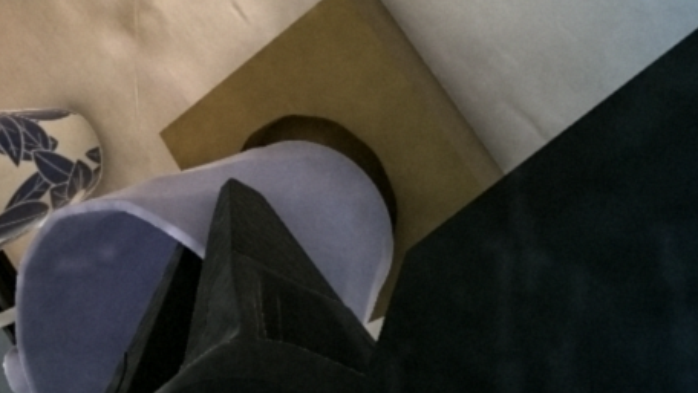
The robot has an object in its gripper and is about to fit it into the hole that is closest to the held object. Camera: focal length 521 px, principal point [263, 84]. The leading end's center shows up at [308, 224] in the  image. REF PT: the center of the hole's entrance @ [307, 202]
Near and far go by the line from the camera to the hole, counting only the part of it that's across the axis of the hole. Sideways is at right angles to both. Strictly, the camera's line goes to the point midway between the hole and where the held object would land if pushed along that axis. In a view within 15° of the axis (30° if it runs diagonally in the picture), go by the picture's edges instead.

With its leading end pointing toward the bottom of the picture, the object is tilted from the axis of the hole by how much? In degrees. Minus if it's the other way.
1
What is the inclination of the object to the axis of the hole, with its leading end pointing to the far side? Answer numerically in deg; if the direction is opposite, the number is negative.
0
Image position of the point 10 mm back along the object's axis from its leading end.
[297, 233]
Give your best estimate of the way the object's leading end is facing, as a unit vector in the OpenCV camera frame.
[0.49, -0.12, 0.86]
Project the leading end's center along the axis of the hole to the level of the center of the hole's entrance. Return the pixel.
[313, 219]
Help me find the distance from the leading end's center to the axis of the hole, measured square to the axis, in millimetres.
7.7 mm
